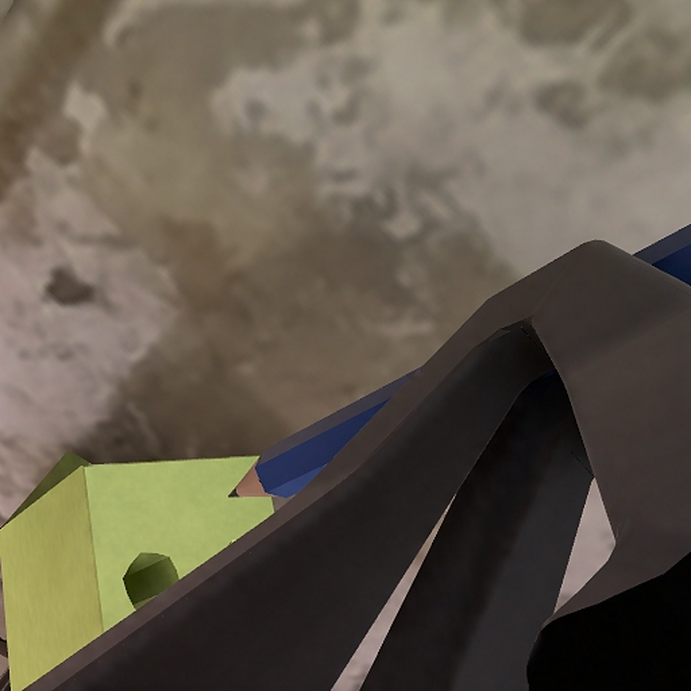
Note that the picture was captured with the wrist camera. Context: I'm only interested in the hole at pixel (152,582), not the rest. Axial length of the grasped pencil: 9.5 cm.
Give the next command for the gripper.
Swing the grasped pencil's back end 5.6 deg toward the camera, pivoting on its leading end. Shift the grasped pencil 7 mm down in the image. Then slide it straight in.

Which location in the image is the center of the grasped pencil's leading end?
(229, 496)

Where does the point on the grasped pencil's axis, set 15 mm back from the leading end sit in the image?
(294, 464)

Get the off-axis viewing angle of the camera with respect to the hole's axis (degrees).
27.0

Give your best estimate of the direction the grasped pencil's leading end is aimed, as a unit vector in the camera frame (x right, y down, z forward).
[-0.68, 0.41, 0.60]

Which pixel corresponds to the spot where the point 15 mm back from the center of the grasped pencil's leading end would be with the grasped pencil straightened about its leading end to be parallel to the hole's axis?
(286, 466)

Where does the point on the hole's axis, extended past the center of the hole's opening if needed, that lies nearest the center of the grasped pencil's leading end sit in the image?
(250, 539)

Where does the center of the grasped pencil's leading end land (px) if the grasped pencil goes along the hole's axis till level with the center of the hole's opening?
(135, 545)

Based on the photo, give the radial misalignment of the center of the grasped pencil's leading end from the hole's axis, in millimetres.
7
